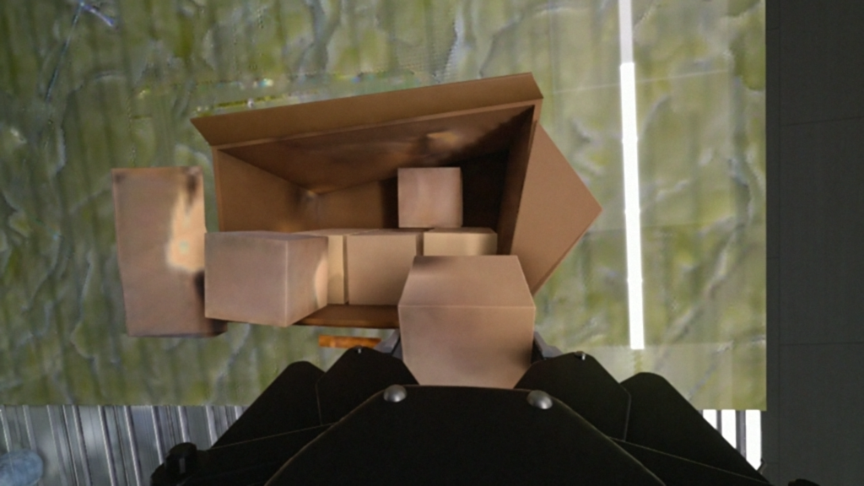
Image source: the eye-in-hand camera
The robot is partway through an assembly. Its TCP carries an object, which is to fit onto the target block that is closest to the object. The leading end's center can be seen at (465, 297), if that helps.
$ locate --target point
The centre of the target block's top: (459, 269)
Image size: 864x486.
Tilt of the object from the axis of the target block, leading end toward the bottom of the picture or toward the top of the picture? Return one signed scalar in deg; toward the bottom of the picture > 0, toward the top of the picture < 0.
-17
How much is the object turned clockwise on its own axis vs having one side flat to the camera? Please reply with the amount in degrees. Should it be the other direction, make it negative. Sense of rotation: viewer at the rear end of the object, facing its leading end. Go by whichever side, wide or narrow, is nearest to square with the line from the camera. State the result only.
0
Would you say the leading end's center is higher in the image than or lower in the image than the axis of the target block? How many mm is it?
lower, 9 mm
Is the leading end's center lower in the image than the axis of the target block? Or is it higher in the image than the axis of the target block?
lower
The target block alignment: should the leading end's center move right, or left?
left
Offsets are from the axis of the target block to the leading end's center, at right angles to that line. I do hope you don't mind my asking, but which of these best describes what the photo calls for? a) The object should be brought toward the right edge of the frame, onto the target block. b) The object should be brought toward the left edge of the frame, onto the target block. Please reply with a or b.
b
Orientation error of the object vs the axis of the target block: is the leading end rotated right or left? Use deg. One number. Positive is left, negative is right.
1
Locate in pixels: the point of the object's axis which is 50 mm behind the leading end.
(465, 351)
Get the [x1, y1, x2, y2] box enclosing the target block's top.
[423, 232, 496, 306]
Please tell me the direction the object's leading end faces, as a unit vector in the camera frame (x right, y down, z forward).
[0.09, -0.38, 0.92]
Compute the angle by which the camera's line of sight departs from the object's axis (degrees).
31 degrees
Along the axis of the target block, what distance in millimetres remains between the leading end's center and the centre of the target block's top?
Can't tell exactly from nearly end-on: about 39 to 65 mm. A side view would help.
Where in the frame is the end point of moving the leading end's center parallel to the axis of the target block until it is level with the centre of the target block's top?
(466, 281)
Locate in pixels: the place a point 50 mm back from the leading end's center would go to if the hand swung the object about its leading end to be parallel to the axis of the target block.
(462, 323)
